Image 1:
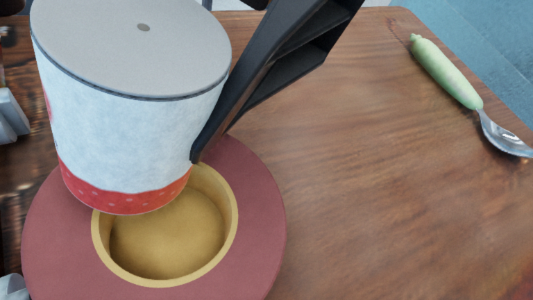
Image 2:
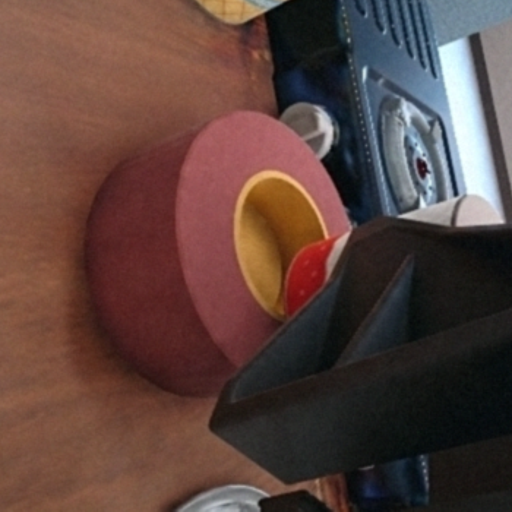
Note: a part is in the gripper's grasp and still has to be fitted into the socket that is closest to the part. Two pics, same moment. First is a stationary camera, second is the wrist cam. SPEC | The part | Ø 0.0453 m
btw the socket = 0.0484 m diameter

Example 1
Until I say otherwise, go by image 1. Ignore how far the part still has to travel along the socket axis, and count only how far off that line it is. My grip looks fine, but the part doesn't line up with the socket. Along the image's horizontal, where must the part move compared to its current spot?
To the right of it.

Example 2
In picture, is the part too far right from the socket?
No

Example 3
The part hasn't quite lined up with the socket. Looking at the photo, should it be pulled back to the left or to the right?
It should be pulled back to the right.

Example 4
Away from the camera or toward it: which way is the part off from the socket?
away

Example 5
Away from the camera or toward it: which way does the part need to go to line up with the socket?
toward

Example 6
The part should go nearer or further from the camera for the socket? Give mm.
Nearer, 21.2 mm.

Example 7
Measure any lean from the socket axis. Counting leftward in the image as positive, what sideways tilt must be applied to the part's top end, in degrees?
8.3°
